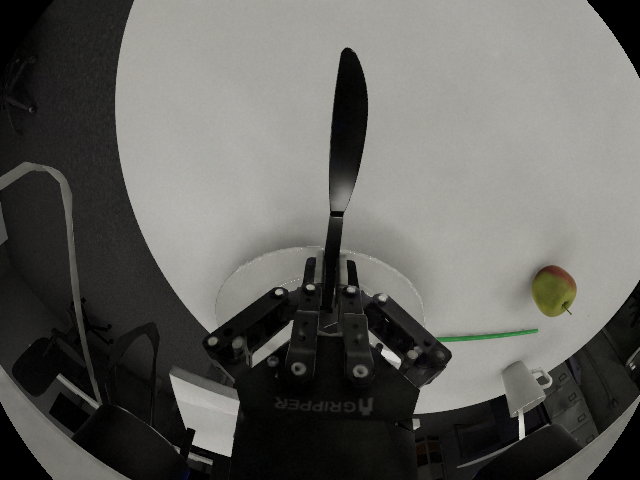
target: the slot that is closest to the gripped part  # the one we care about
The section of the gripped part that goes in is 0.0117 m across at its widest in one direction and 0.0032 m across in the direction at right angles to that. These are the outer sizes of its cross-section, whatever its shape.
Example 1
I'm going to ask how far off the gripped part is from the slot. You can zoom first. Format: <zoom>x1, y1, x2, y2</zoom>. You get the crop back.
<zoom>270, 220, 370, 320</zoom>
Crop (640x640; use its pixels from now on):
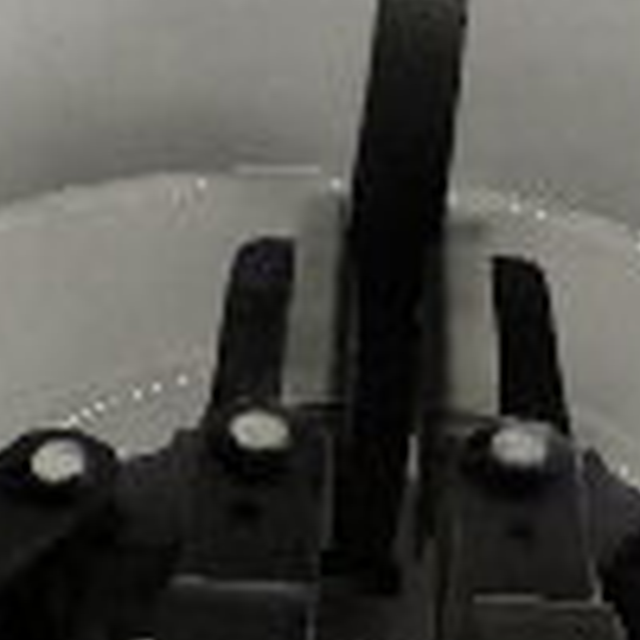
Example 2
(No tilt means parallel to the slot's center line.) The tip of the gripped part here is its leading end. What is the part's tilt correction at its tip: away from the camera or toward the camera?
The tip needs 14° toward the camera.
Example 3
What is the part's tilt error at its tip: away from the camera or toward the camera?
The tip is off by 14° away from the camera.
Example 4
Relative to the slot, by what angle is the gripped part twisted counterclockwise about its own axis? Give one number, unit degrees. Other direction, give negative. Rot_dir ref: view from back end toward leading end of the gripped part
1
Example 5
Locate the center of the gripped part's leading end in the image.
(348, 568)
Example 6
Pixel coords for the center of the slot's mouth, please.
(347, 575)
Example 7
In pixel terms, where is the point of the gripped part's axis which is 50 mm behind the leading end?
(375, 365)
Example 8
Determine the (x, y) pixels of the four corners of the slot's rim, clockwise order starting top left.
(292, 552), (401, 559), (403, 598), (291, 591)
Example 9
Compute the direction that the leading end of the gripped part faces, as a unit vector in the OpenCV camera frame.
[-0.05, 0.71, 0.70]
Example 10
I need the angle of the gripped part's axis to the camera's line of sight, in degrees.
30°
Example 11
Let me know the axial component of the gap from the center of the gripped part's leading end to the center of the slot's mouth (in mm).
2 mm
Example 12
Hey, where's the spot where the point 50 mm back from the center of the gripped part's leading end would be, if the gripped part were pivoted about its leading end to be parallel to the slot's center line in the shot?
(390, 296)
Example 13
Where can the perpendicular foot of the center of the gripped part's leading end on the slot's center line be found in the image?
(349, 565)
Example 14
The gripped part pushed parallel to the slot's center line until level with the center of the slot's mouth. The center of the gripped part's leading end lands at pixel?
(347, 578)
